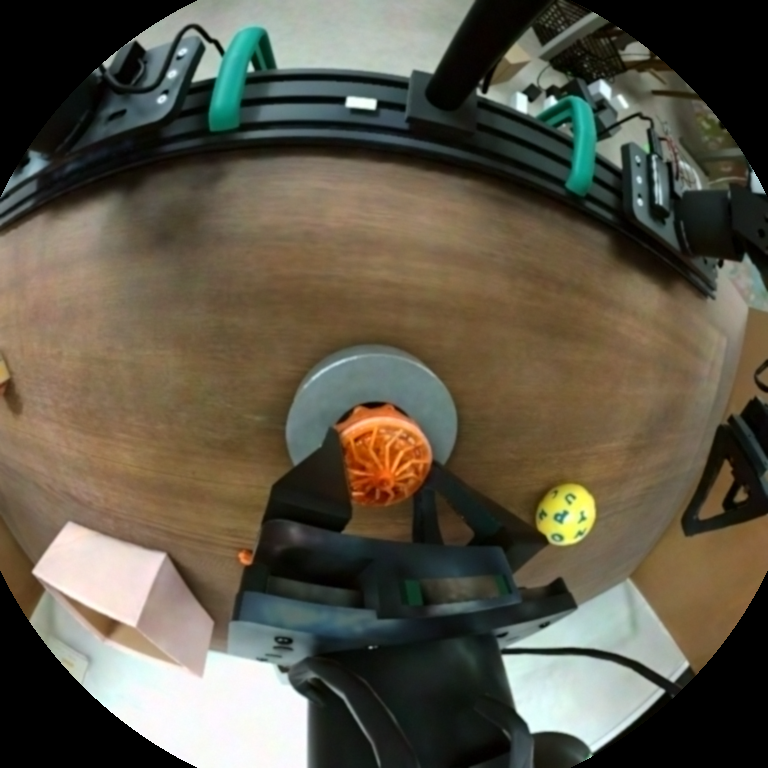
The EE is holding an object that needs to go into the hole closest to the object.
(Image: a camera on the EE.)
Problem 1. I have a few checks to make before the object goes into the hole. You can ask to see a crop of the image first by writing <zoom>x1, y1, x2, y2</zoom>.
<zoom>300, 370, 480, 550</zoom>
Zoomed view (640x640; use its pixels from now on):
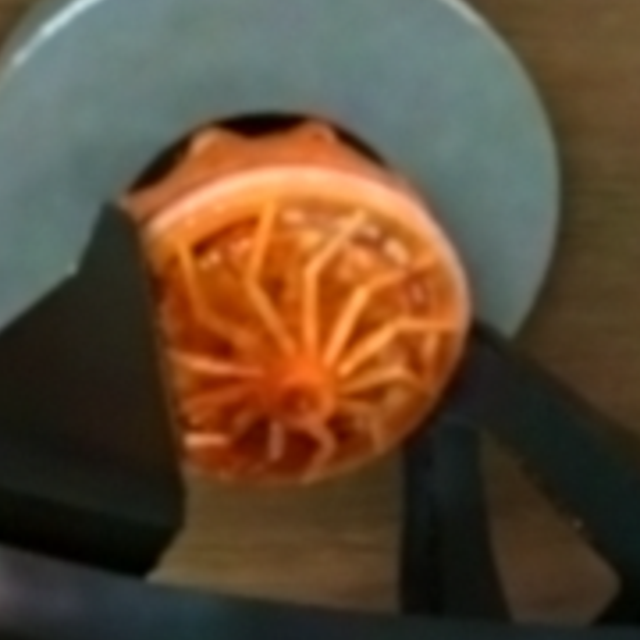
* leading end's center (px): (266, 262)
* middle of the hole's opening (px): (264, 249)
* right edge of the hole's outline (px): (409, 215)
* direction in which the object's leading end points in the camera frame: [-0.15, -0.32, 0.94]
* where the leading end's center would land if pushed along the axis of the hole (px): (253, 204)
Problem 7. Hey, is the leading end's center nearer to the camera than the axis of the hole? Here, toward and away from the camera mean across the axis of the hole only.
yes
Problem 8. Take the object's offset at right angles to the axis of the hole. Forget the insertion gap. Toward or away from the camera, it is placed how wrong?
Too much toward the camera
